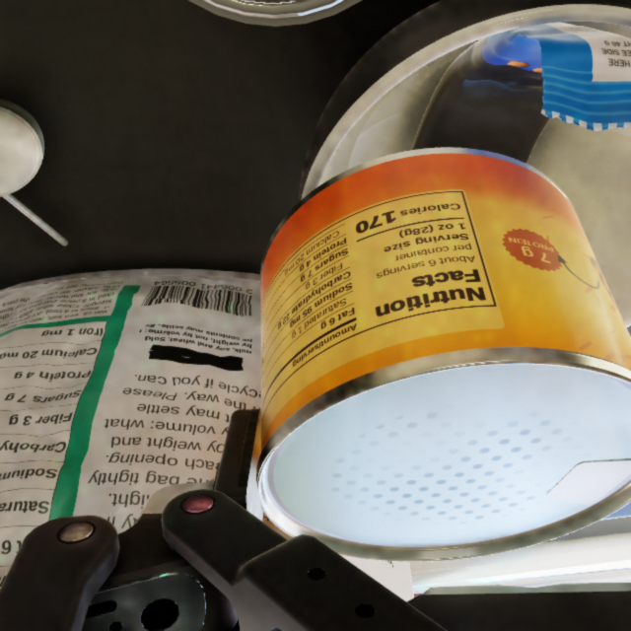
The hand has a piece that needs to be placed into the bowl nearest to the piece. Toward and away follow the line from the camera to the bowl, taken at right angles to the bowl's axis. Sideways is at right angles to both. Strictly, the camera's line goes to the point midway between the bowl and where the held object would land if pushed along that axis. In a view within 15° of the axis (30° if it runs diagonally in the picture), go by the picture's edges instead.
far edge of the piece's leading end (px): (452, 364)
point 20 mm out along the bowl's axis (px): (539, 283)
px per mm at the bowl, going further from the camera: 2.8
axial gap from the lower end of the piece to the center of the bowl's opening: 6.7 mm
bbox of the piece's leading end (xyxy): [260, 146, 581, 371]
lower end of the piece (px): (418, 278)
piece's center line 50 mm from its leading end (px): (452, 444)
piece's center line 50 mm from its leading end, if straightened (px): (452, 437)
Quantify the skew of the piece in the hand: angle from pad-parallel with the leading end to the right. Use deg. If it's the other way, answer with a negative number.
-2.1
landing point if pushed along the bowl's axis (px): (415, 261)
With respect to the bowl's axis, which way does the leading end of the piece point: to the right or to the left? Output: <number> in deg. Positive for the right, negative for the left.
+0.6
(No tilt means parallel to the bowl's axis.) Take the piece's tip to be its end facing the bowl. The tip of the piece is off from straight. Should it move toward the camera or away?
away
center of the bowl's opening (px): (519, 231)
